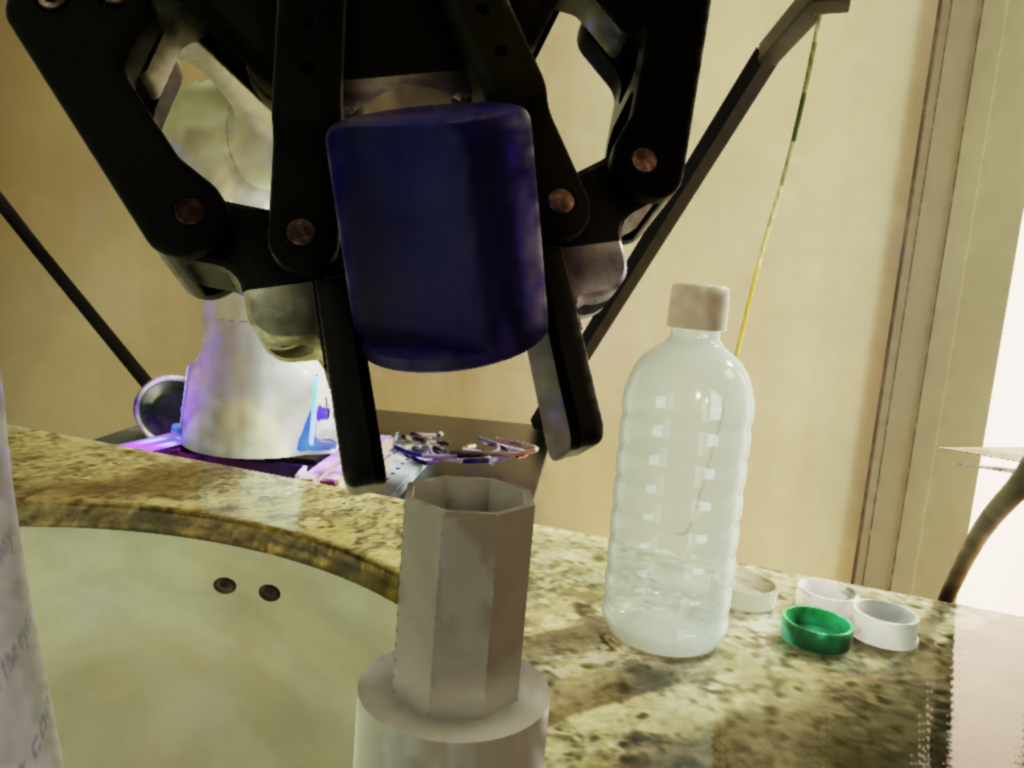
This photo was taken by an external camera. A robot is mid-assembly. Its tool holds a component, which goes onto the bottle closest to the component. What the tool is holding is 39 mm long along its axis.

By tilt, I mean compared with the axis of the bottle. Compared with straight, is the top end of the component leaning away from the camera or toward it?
Toward

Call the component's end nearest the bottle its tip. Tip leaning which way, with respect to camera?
Away from the camera.

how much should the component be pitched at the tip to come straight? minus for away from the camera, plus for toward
+17°

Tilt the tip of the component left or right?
Left

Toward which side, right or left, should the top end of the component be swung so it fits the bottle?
right

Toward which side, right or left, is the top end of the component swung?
left

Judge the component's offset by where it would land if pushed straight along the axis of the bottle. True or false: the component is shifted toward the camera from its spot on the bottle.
False

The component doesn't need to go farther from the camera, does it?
No, it doesn't.

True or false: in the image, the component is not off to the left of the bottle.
False

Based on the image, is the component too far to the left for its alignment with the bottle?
Yes
